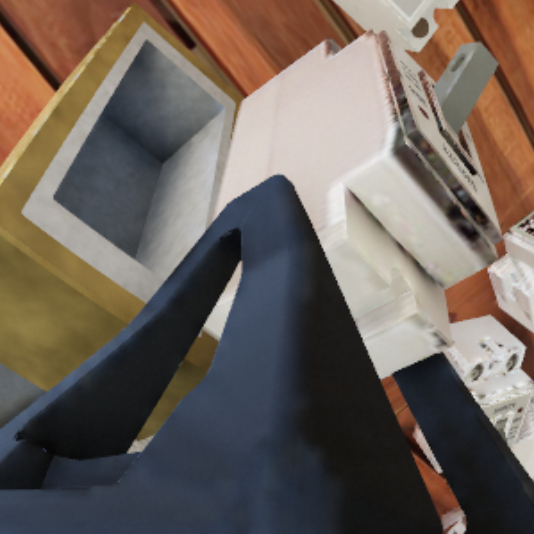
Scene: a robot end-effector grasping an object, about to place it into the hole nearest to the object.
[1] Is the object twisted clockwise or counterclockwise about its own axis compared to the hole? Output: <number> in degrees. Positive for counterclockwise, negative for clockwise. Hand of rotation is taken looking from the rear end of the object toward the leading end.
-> -1
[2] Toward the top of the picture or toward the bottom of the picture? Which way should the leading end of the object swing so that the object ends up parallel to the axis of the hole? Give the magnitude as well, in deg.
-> down, 3°
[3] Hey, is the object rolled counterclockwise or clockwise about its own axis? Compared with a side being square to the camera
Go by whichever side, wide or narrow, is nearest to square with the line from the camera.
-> counterclockwise
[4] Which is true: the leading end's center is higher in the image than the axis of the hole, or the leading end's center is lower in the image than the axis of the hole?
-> lower
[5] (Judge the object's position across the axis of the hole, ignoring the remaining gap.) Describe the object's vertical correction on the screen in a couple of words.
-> Move it up
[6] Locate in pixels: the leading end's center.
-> (271, 232)
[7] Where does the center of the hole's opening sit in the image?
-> (163, 145)
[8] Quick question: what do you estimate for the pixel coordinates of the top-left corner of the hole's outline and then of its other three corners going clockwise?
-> (146, 38), (231, 113), (192, 299), (51, 198)
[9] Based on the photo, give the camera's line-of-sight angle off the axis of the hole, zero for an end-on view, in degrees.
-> 57°
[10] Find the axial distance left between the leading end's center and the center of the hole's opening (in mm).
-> 11.8 mm
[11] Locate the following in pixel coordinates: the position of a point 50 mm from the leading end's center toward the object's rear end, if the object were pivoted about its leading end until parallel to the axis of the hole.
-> (441, 108)
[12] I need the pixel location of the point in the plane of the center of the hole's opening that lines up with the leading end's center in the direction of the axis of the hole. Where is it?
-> (238, 255)
